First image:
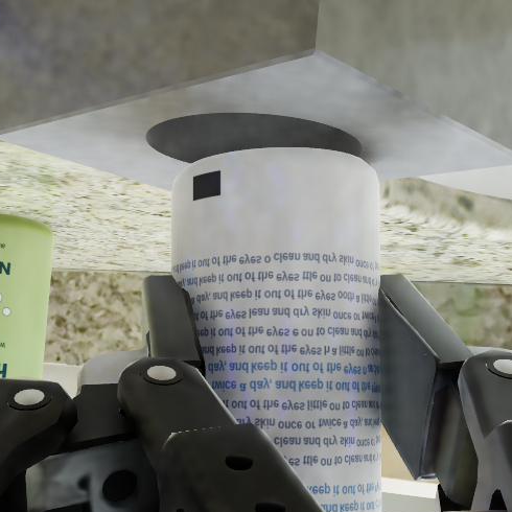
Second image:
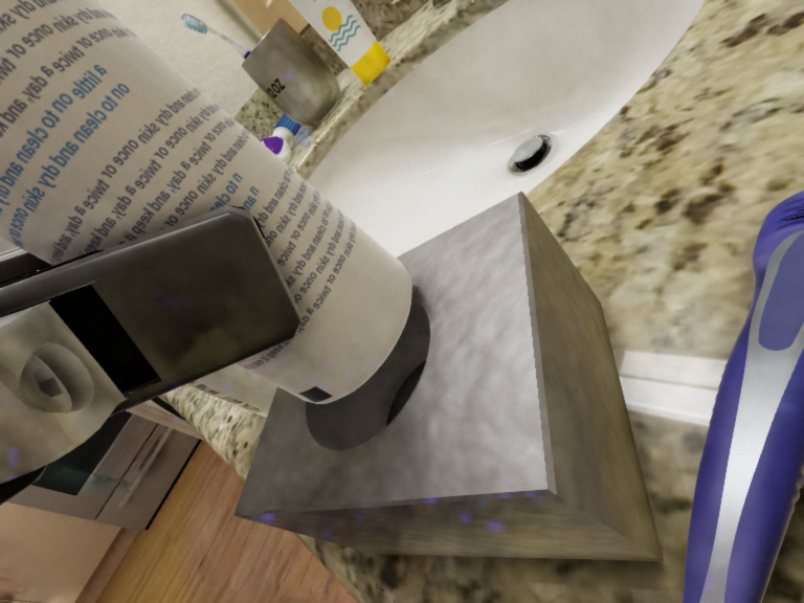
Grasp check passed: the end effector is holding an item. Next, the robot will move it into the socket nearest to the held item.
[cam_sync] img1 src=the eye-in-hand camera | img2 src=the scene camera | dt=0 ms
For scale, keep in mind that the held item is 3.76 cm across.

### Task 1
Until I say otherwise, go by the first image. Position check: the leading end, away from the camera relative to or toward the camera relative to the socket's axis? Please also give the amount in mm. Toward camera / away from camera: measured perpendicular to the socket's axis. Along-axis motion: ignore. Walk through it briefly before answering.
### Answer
The first image: leading end at (273, 169), socket at (252, 146)
The second image: leading end at (360, 334), socket at (362, 364)
Let g be the gap along the axis, d the offset away from the first image's camera, and s the offset to the right in the first image
s ≈ 4.2 mm
In the first image it looks 4.0 mm out along the axis: 0.96 g + 0.27 d = 4.0
In the second image it looks -5.6 mm across the axis (down is positive): -0.99 d - 0.1 s = -5.6
Solving: g = 2.7 mm, d = 5.2 mm
=> away, 5.2 mm
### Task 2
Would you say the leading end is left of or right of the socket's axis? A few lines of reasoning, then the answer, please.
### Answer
Leading end at (273, 169), socket at (252, 146)
Gap along the axis ≈ 2.7 mm
Pushed straight in, it lands at (274, 155)
Its miss has a component of 23.5 px right
Scale that way ≈ 5.55 px/mm
Offset = 23.5 / 5.55 = 4.2 mm
=> right
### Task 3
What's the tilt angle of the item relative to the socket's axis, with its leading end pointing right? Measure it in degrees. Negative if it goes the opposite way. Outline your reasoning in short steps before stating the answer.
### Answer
Leading end at (273, 169)
30 mm back along its center line: (273, 332)
If it were straight, that would be at (258, 331)
The difference has a component of 14.9 px right
At about 5.53 px/mm, that's 14.9 / 5.53 = 2.7 mm
Its back end leans asin(2.7 / 30) = 5° that way, so its leading end points left
=> -5
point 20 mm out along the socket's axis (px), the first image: (241, 256)
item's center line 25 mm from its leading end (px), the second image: (269, 271)
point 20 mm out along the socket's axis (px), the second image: (292, 320)
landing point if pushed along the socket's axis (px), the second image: (368, 339)
